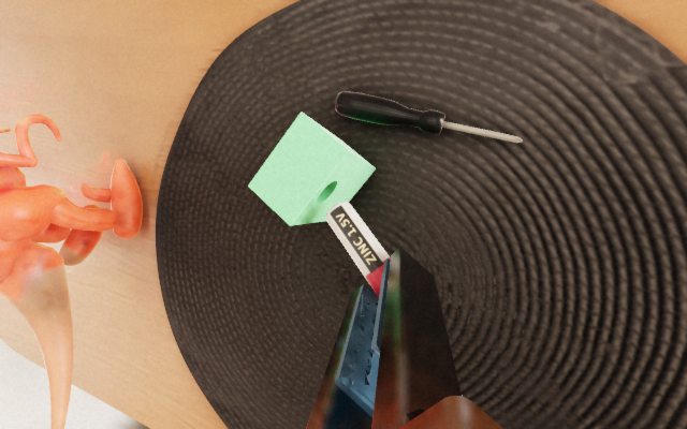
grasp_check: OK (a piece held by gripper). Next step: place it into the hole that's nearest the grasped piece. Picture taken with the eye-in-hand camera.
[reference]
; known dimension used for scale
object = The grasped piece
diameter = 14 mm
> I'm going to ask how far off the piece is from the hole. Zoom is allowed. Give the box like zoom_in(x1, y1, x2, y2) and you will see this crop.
zoom_in(270, 140, 440, 310)
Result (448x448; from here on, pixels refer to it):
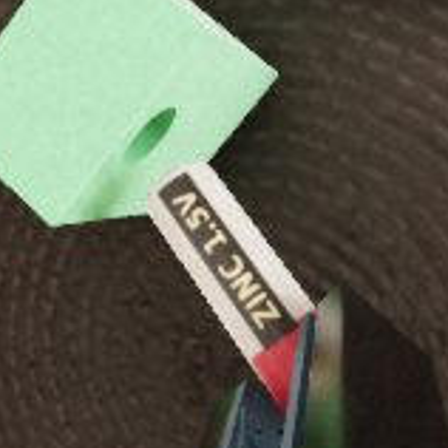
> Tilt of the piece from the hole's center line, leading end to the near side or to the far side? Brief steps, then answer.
If it were straight, the piece would be seen about 77° from end-on
It's seen about 63° from end-on
Its tail end leans 77 - 63 = 14° to the near side, so its leading end points to the far side
So: far side
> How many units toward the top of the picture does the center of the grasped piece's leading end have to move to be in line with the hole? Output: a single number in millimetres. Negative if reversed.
+3.2
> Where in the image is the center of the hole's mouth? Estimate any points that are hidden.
[149, 137]
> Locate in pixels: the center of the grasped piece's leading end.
[176, 184]
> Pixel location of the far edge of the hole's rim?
[157, 145]
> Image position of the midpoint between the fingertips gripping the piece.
[319, 385]
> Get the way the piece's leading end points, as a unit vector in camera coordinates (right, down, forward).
[-0.52, -0.73, 0.44]
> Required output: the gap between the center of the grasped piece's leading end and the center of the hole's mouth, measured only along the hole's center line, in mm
10.2 mm
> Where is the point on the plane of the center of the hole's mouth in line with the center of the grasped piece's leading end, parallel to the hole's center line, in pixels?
[136, 148]
